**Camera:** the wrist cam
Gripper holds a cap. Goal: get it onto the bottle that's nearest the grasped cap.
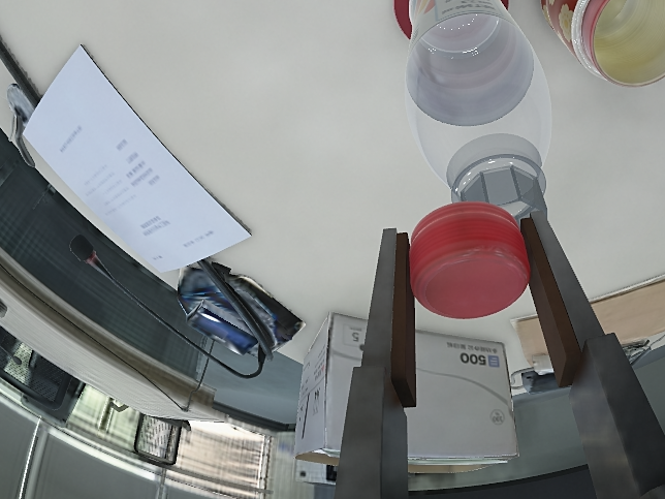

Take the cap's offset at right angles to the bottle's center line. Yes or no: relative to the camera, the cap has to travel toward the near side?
No
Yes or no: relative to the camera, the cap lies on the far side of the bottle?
No
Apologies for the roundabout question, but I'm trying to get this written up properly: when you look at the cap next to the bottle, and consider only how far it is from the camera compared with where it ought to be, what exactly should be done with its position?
Move it farther from the camera
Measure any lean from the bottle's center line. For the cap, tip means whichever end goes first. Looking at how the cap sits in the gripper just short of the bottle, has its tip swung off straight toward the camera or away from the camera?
Its tip has swung 6° away from the camera.
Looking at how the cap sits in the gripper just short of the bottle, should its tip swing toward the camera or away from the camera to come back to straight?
Its tip should swing 6° toward the camera.
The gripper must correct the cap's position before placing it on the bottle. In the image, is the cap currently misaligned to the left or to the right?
To the left
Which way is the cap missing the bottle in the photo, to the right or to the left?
It's missing it to the left.
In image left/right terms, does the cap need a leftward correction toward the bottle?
No
